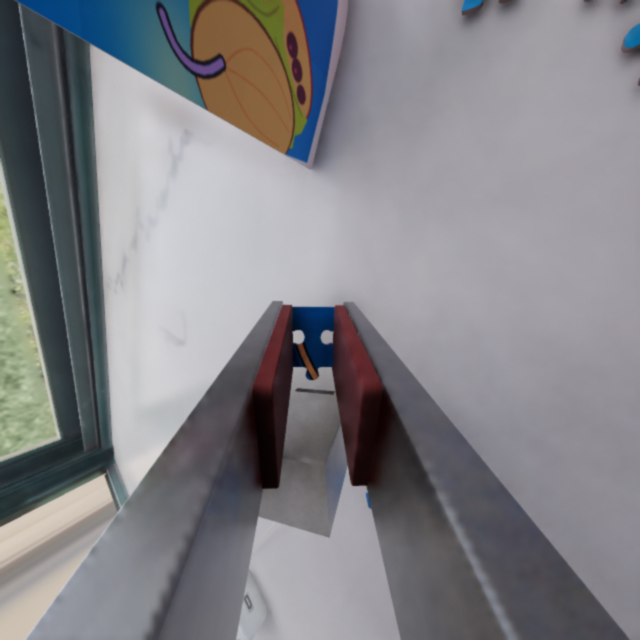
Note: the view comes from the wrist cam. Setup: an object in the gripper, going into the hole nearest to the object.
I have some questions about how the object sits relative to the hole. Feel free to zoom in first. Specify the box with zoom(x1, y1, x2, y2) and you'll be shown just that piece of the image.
zoom(190, 250, 410, 470)
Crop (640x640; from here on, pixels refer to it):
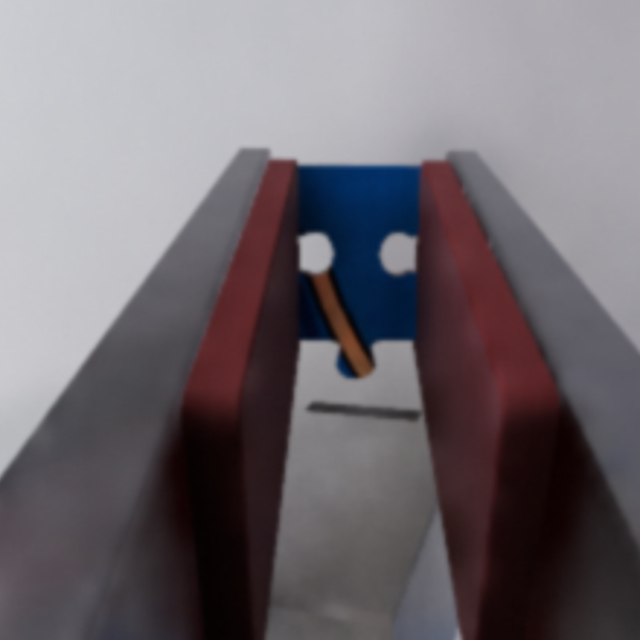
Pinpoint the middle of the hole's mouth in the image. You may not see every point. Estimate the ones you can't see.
(362, 411)
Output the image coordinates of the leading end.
(355, 376)
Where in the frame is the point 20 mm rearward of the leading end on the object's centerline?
(357, 207)
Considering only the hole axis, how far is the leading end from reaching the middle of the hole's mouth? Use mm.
9.8 mm
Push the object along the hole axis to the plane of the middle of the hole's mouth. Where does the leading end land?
(361, 454)
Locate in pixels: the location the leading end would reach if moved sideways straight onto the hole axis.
(357, 342)
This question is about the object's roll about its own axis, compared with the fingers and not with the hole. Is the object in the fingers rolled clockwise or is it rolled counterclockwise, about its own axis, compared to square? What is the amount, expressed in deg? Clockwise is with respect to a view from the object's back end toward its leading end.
0°
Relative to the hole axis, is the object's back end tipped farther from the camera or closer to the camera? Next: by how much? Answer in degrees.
0°
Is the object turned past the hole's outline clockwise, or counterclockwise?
counterclockwise
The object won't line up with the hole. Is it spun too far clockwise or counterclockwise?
It's spun 21° too far counterclockwise.
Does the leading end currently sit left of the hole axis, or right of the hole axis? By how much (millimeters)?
Left, 0.6 mm
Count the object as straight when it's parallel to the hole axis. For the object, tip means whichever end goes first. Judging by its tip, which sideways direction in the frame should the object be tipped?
Right
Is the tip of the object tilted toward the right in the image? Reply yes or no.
no
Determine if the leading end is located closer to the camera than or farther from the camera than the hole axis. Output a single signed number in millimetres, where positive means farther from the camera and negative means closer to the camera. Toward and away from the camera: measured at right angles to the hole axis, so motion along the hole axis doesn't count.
-11.4
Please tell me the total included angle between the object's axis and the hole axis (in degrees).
5°
